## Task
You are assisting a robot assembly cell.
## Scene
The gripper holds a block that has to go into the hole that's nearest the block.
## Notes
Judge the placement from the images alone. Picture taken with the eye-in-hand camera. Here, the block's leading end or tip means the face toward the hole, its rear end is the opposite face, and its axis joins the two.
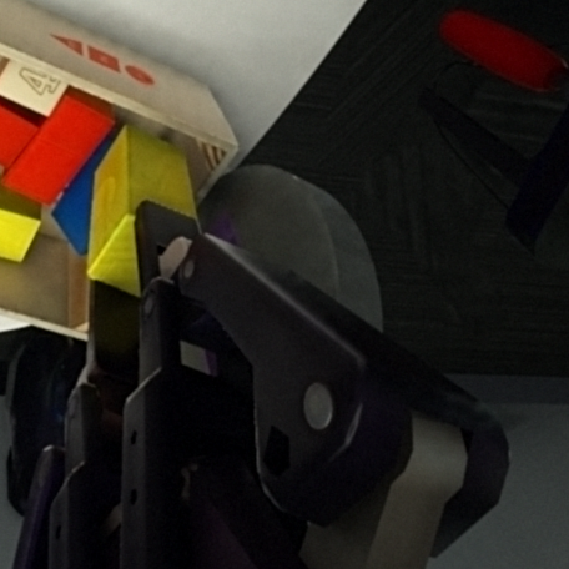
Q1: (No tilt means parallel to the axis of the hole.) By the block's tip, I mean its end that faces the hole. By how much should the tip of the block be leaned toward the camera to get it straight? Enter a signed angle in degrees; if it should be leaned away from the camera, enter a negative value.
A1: -6°

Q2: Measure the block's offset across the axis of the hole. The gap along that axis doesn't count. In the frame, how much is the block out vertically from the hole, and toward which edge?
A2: 21 mm, toward the top edge

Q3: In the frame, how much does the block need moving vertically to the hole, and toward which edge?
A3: 21 mm, toward the bottom edge

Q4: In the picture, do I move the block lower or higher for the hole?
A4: Move it lower in the picture.

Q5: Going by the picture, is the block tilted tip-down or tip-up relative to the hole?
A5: tip-down
